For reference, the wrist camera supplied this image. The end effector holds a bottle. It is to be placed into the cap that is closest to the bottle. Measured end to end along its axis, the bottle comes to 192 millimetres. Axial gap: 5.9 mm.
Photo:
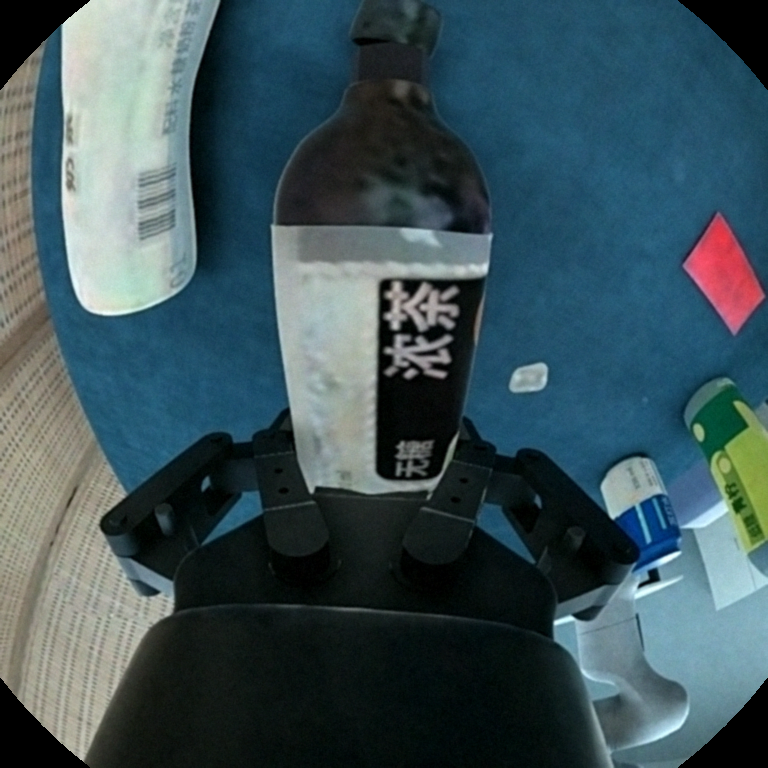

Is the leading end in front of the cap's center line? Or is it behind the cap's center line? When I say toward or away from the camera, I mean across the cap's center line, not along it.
In front

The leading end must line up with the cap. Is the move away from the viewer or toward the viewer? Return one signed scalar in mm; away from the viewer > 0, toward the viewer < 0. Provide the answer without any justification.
13.7

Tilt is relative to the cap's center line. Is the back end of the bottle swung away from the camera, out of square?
No

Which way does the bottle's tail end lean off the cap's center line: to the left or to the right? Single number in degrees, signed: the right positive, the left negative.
13

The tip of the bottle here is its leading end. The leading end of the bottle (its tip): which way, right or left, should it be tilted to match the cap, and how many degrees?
Right, 13°

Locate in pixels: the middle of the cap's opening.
(389, 48)

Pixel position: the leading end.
(390, 56)

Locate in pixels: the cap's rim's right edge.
(426, 58)

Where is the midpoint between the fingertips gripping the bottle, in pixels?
(376, 422)

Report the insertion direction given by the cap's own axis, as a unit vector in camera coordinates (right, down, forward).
[0.27, -0.69, -0.67]

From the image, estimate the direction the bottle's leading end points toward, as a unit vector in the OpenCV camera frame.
[0.04, -0.84, -0.53]

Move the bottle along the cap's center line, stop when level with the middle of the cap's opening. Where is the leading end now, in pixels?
(396, 40)

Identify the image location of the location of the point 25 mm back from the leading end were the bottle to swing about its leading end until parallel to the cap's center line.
(367, 128)
